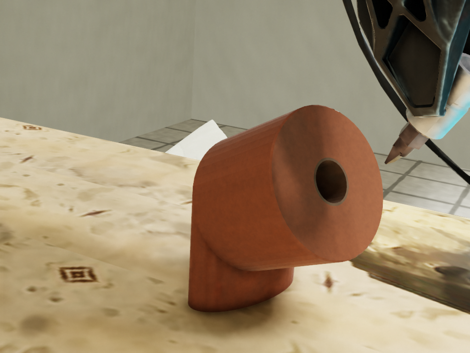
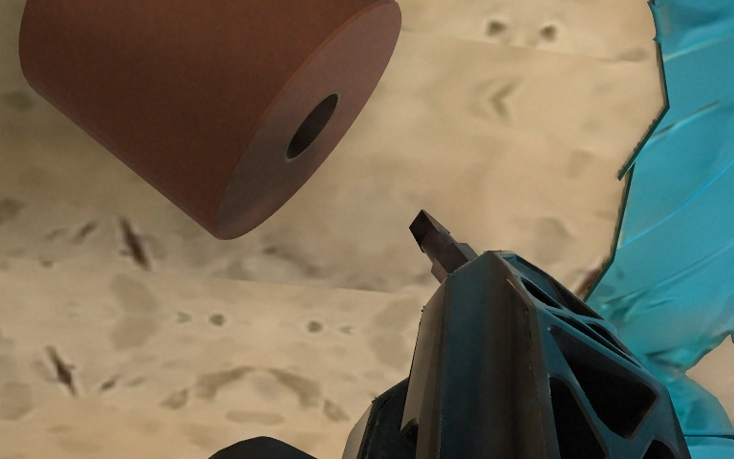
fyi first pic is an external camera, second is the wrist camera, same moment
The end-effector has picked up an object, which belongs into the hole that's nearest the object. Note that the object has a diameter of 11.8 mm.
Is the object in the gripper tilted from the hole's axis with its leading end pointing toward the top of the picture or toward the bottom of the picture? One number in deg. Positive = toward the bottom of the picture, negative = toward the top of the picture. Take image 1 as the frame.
+28.7
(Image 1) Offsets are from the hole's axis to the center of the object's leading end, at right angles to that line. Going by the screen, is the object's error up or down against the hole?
The error is up on the screen.
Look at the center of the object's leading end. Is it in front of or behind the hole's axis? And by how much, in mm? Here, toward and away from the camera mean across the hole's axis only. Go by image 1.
1.1 mm in front
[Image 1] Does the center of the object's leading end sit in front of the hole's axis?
yes
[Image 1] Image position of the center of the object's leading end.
x=389, y=162
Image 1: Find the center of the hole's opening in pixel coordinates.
x=331, y=181
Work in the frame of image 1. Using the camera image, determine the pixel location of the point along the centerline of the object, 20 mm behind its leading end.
x=434, y=111
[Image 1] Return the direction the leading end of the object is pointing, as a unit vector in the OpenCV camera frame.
[-0.41, 0.63, 0.66]
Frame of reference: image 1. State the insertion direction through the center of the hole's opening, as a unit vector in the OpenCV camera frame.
[-0.60, 0.19, 0.78]
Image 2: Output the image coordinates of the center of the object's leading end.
x=416, y=218
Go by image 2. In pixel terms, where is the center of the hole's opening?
x=312, y=126
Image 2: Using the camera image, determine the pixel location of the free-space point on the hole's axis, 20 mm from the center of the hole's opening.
x=405, y=198
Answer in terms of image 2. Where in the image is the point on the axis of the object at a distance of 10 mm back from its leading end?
x=450, y=259
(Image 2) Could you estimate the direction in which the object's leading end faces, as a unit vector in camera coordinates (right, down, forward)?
[-0.52, -0.66, 0.54]
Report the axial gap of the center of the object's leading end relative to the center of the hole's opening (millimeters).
23.6
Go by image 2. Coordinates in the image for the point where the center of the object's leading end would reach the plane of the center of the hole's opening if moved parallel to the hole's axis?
x=306, y=133
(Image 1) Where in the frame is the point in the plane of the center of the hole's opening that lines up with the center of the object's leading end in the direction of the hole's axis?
x=328, y=178
